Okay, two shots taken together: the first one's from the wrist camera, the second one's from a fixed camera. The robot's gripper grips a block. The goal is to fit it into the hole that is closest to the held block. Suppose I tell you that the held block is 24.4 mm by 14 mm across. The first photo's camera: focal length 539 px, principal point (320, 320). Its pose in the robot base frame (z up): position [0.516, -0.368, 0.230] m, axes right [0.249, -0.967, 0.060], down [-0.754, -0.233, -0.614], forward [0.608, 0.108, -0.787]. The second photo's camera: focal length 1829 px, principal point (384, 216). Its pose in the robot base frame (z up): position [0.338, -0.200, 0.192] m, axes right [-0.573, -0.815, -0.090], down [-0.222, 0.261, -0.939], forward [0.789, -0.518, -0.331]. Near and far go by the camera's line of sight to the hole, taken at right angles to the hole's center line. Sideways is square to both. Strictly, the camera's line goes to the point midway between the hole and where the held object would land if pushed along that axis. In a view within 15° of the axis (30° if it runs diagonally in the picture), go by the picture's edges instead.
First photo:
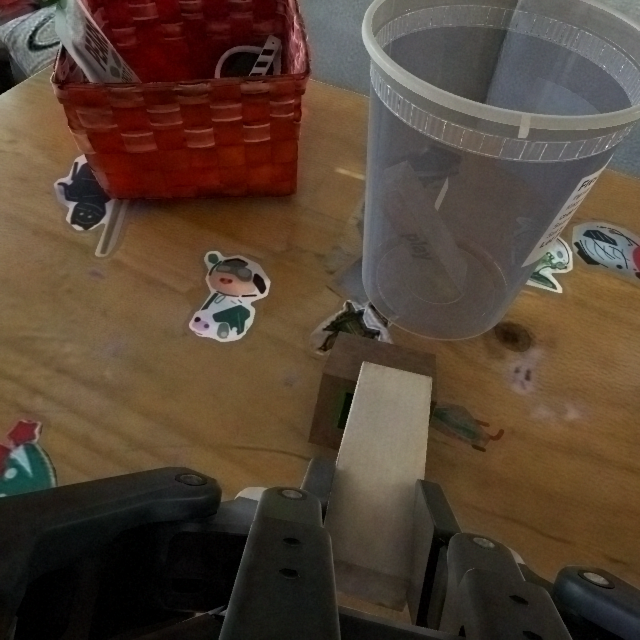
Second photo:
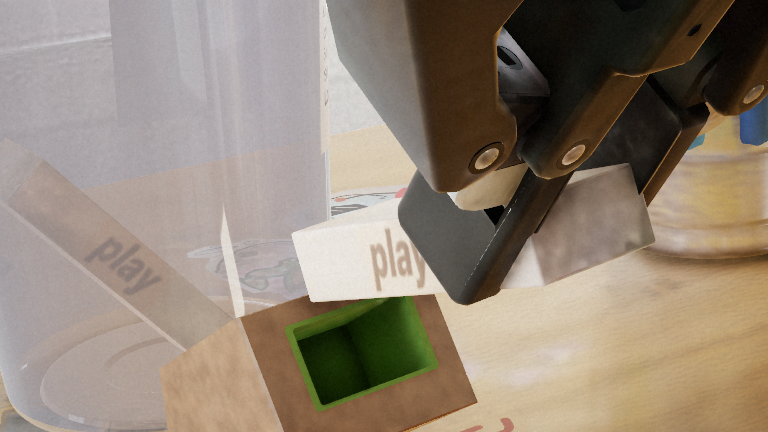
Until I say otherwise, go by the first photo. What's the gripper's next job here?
Swing the block's rear end 13 degrees closer to the camera, pivoting on its leading end. Shift the block 4.8 mm left and 17.9 mm farther from the camera. Then slide it straight in.

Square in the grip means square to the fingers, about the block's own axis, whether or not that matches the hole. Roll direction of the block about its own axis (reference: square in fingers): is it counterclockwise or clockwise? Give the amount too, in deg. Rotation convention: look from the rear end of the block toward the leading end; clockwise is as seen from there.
1 degree counterclockwise

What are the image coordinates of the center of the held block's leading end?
(393, 383)

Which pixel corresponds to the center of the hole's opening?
(374, 418)

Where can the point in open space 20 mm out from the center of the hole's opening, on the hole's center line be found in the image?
(369, 448)

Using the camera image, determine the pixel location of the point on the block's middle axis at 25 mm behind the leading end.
(384, 433)

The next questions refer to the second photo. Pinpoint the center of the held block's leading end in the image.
(352, 249)

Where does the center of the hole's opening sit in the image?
(363, 347)

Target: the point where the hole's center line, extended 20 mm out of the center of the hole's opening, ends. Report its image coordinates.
(410, 322)

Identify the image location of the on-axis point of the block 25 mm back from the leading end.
(420, 242)

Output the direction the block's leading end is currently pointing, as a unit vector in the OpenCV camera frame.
[-0.52, 0.07, 0.85]

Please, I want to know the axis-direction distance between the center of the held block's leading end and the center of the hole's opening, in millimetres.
4.6

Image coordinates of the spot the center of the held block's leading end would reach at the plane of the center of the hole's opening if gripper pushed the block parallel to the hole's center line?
(342, 256)

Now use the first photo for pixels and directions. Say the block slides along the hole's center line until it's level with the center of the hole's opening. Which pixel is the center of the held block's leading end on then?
(394, 378)
